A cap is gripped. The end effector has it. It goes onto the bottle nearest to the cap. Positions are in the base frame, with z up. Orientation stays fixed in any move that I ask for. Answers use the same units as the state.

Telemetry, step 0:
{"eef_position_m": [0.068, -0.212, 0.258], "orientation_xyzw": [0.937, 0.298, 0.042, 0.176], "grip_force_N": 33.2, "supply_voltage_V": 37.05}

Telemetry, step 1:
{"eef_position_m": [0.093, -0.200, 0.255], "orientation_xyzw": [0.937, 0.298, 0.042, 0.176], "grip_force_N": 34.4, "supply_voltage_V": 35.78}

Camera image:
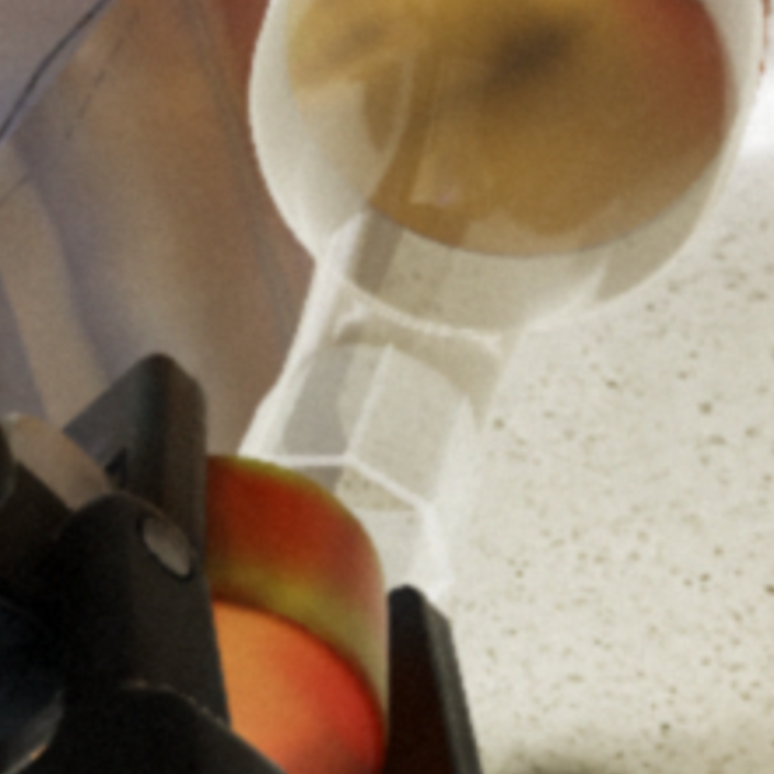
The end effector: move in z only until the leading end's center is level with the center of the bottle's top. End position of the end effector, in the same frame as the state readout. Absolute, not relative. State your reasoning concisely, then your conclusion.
Now at [0.093, -0.200, 0.255]
Move by [0.000, 0.000, -0.013]
x: 0.093 + 0.000 = 0.093
y: -0.200 + 0.000 = -0.200
z: 0.255 - 0.013 = 0.242
So: [0.093, -0.200, 0.242]
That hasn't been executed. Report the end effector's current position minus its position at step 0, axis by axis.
[0.025, 0.012, -0.003]
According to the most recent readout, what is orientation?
[0.937, 0.298, 0.042, 0.176]
